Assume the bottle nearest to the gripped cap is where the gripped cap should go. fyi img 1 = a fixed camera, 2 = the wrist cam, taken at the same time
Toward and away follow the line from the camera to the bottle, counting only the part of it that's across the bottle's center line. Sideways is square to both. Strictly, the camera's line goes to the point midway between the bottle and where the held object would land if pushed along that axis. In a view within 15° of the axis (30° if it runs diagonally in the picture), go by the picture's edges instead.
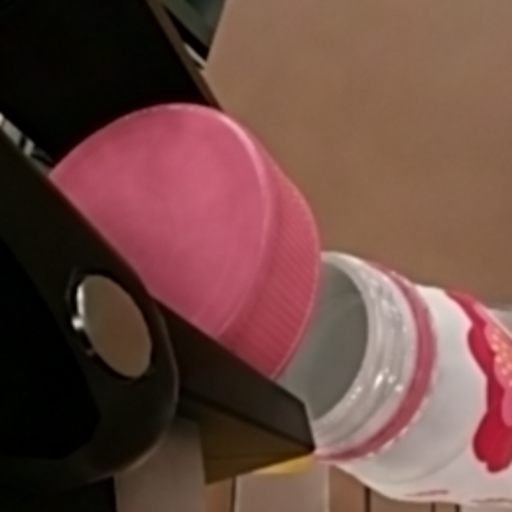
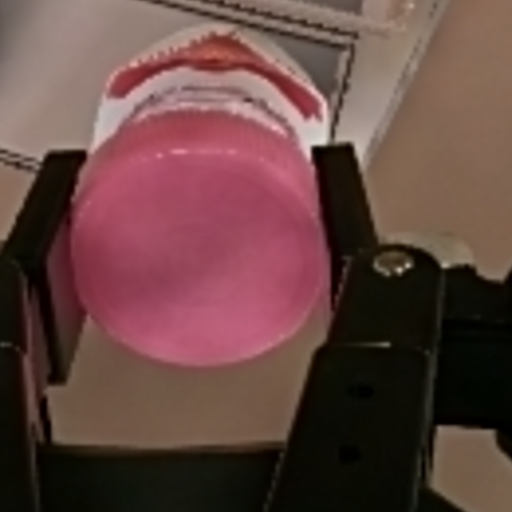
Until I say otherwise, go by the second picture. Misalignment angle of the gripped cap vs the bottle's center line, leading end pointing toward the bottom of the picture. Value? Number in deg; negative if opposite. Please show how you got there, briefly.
Leading end at (199, 227)
10 mm back along its center line: (196, 258)
If it were straight, that would be at (197, 241)
The difference has a component of 17.6 px toward the bottom of the picture
At about 6.46 px/mm, that's 17.6 / 6.46 = 2.7 mm
Its back end leans asin(2.7 / 10) = 16° that way, so its leading end points toward the top of the picture
So: -16
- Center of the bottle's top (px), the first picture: (291, 342)
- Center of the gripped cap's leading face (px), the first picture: (176, 291)
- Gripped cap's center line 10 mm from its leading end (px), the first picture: (126, 254)
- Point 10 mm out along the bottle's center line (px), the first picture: (254, 327)
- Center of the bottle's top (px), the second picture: (202, 197)
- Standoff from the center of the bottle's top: 26.2 mm
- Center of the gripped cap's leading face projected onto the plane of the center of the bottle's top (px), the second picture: (204, 200)
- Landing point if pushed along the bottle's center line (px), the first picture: (293, 339)
